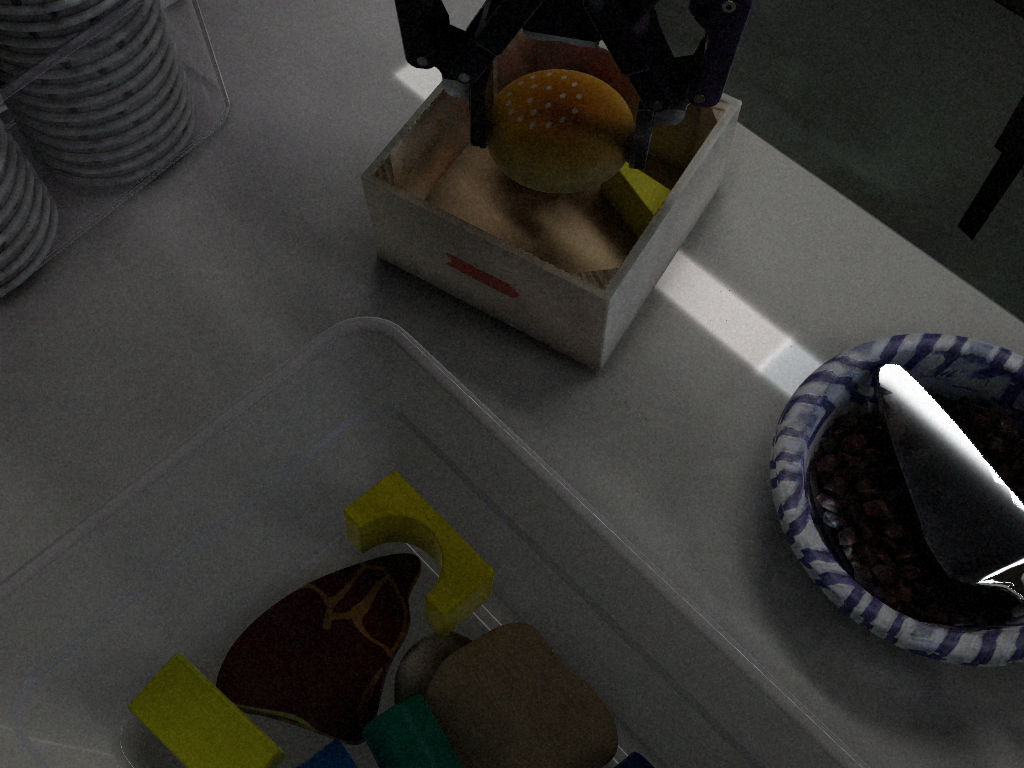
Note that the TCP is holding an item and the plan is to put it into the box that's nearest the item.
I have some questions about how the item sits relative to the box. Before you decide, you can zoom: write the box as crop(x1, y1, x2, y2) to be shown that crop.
crop(300, 0, 830, 530)
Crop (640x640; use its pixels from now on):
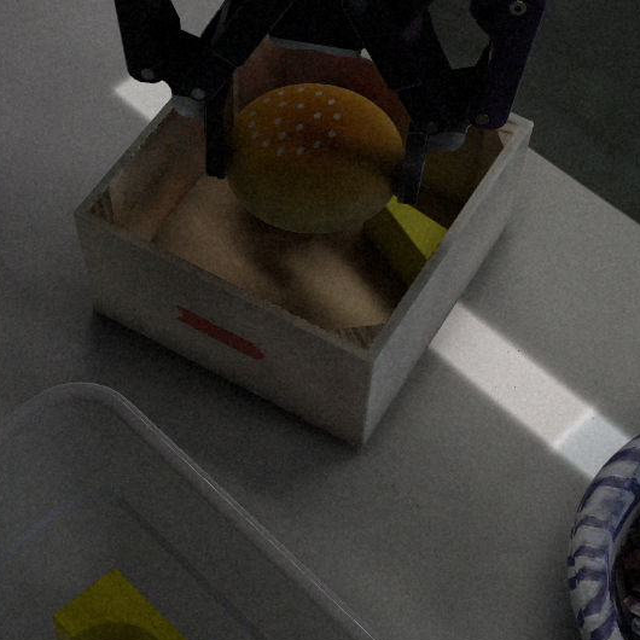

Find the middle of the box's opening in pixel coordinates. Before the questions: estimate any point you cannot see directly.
(306, 167)

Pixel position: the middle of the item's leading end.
(313, 166)

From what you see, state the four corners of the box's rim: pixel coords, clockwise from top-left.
(255, 9), (520, 125), (366, 351), (85, 210)

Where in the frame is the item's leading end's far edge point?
(315, 100)

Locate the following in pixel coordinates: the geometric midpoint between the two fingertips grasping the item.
(311, 183)

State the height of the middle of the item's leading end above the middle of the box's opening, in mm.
6.1 mm

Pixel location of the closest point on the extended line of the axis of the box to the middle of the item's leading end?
(307, 156)

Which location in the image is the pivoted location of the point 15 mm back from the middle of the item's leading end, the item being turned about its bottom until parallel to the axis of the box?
(314, 139)

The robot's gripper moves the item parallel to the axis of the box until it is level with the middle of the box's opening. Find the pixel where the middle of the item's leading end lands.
(312, 176)

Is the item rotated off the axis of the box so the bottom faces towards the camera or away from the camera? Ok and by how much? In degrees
towards, 1°

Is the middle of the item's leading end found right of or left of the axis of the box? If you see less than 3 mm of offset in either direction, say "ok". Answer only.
ok

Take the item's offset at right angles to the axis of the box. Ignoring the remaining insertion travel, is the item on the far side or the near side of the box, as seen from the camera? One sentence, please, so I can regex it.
It is on the near side.

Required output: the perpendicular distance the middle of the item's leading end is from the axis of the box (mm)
5.2 mm
